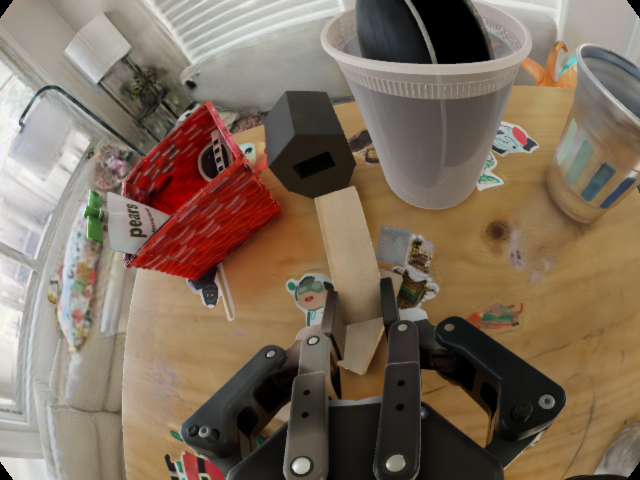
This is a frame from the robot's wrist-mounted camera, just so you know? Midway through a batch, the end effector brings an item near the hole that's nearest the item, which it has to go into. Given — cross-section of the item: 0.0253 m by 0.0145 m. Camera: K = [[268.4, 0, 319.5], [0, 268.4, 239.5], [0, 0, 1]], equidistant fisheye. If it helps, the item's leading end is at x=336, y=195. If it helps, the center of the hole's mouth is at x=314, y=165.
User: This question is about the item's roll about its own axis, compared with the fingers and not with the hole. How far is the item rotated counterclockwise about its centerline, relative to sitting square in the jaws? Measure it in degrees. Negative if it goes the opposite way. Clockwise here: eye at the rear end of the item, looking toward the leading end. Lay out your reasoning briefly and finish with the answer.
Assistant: Across its leading end, its midline runs from x=317, y=202 to x=356, y=189
Square in the fingers, that would run from x=317, y=201 to x=356, y=190
So it's rolled about 1° counterclockwise
Answer: +1
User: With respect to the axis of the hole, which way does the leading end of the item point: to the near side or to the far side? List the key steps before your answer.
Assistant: Leading end at x=336, y=195
50 mm back along its center line: x=356, y=275
If it were straight, that would be at x=357, y=270
The difference has a component of 5.9 px to the far side
At about 0.59 px/mm, that's 5.9 / 0.59 = 10.0 mm
Its rear end leans asin(10.0 / 50) = 12° that way, so its leading end points to the near side
Answer: Near side
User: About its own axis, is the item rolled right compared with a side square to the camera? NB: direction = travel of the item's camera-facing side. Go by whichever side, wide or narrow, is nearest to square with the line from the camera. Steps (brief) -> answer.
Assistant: Across its leading end, its midline runs from x=317, y=202 to x=356, y=189
Square to the camera, that would run from x=316, y=201 to x=356, y=191
So it's rolled about 7° left
Answer: No
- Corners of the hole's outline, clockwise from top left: x=291, y=166, x=328, y=150, x=335, y=165, x=301, y=179
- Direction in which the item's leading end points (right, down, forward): [-0.20, -0.94, 0.28]
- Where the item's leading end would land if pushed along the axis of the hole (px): x=326, y=160
